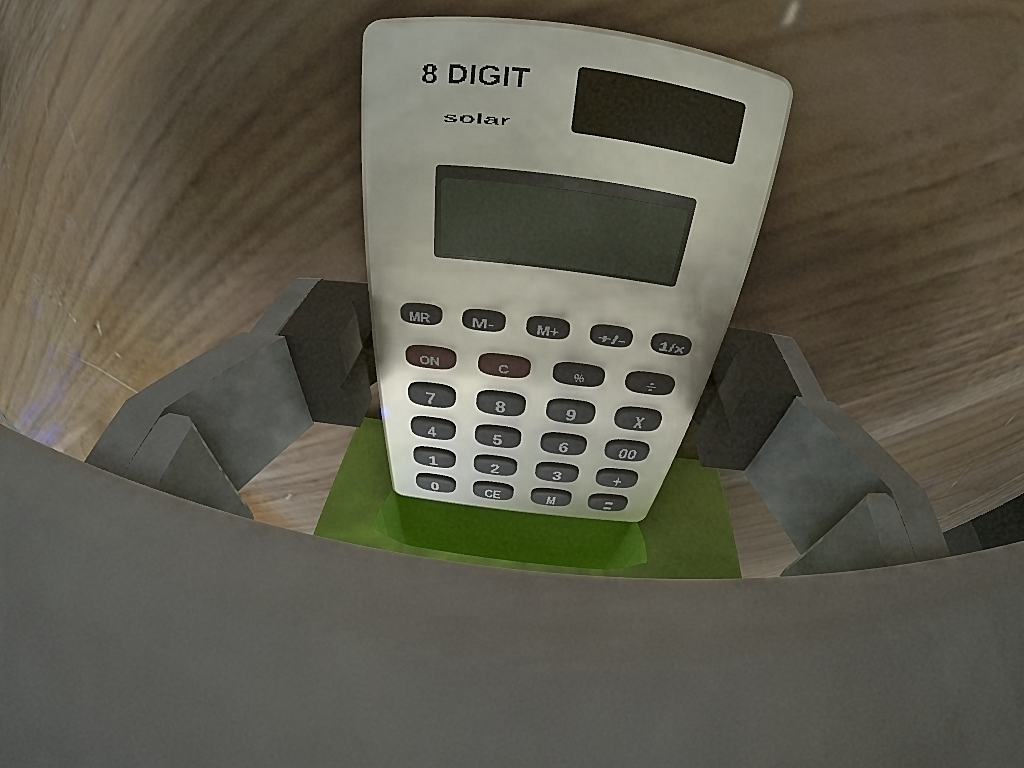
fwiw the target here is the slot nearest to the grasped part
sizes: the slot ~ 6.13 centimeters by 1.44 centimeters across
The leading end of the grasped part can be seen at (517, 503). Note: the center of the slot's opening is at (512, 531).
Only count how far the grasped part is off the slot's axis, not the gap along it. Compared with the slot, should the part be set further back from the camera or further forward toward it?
Further forward
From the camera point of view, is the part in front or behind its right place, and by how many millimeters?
Behind, 4 mm
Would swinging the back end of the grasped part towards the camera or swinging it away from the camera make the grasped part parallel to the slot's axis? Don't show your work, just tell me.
towards
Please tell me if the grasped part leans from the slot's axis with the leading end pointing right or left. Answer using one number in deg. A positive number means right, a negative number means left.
0
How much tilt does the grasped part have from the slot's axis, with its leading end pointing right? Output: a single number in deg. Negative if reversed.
0
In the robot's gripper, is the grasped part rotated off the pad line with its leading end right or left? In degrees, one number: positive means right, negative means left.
-1
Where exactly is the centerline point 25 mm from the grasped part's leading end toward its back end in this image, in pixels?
(533, 417)
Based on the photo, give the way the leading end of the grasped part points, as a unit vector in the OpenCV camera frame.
[-0.11, 0.79, 0.60]
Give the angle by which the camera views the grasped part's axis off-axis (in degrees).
38
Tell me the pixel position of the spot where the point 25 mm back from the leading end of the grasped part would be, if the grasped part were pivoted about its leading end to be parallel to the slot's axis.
(531, 426)
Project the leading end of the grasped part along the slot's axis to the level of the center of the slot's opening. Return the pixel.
(514, 515)
